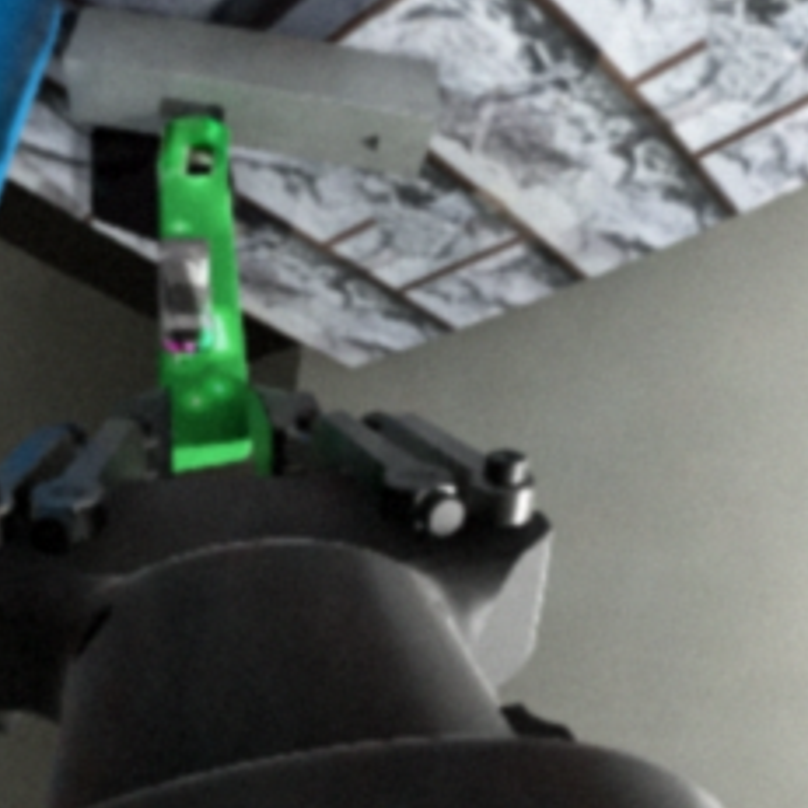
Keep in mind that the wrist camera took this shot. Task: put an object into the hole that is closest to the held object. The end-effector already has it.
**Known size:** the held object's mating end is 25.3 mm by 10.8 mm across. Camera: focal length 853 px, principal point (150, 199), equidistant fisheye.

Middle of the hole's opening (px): (189, 111)
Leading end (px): (194, 126)
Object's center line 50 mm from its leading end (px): (195, 210)
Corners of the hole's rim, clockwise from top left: (156, 95), (224, 106), (222, 127), (156, 116)
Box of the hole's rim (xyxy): [156, 95, 224, 127]
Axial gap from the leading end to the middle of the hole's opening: 4.5 mm
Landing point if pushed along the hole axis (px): (196, 117)

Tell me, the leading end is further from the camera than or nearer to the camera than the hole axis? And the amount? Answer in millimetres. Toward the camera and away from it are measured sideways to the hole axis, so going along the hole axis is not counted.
Further, 2.4 mm

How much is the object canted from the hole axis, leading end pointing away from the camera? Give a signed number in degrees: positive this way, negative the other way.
16

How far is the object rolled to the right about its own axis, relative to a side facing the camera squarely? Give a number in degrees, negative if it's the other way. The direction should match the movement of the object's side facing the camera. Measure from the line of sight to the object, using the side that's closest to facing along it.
2

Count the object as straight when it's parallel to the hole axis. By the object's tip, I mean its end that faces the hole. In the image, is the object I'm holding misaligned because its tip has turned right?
No

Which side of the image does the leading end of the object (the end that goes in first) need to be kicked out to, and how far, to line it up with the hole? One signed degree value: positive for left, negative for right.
-8°

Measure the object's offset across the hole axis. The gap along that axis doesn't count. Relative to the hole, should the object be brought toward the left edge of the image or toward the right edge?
It should be brought toward the left edge.

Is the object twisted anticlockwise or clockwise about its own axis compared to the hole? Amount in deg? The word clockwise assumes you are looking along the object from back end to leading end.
Anticlockwise, 2°
